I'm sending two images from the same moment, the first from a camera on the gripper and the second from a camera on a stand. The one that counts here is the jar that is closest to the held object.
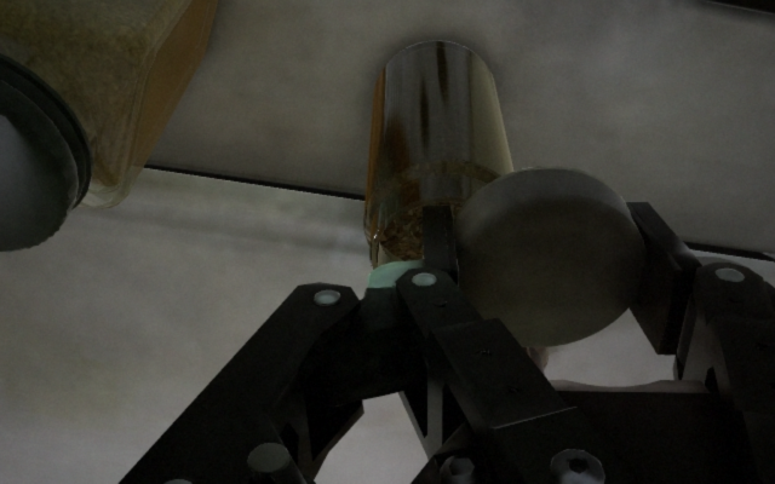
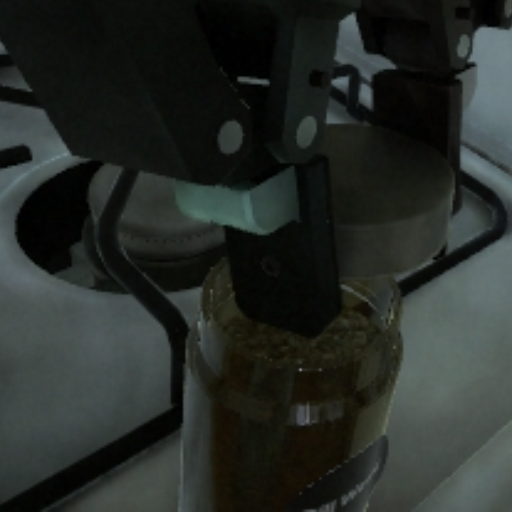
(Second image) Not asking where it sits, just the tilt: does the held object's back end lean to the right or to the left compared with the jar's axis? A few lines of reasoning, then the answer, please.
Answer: Leading end at (349, 220)
10 mm back along its center line: (352, 181)
If it were straight, that would be at (356, 183)
The difference has a component of 3.8 px to the left
At about 4.66 px/mm, that's 3.8 / 4.66 = 0.8 mm
Its back end leans asin(0.8 / 10) = 5° that way, so its leading end points to the right
=> Left
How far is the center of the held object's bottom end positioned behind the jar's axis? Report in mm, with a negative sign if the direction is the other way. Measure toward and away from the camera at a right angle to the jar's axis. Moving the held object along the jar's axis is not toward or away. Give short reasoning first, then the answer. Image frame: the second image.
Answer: The second image: leading end at (349, 220), jar at (305, 294)
The first image: leading end at (538, 245), jar at (445, 257)
Let g be the gap along the axis, d the offset away from the second image's camera, and s the offset to the right in the second image
s ≈ 6.6 mm
In the second image it looks 17.3 mm out along the axis: 0.74 g + 0.67 d - 0.02 s = 17.3
In the first image it looks -1.4 mm out along the axis: 0.68 g - 0.34 d + 0.65 s = -1.4
Solving: g = 3.0 mm, d = 22.7 mm
=> +22.7
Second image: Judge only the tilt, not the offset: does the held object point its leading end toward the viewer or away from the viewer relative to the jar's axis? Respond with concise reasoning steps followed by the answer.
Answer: If it were straight, the held object would be seen about 53° from end-on
It's seen about 57° from end-on
Its back end leans 57 - 53 = 4° away from the viewer, so its leading end points toward the viewer
=> Toward
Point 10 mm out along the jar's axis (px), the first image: (446, 284)
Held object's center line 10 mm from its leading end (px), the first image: (545, 270)
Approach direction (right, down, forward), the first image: [0.02, -0.66, 0.75]
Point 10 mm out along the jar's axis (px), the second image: (311, 256)
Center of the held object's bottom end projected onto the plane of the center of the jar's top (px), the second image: (348, 230)
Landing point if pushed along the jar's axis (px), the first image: (536, 237)
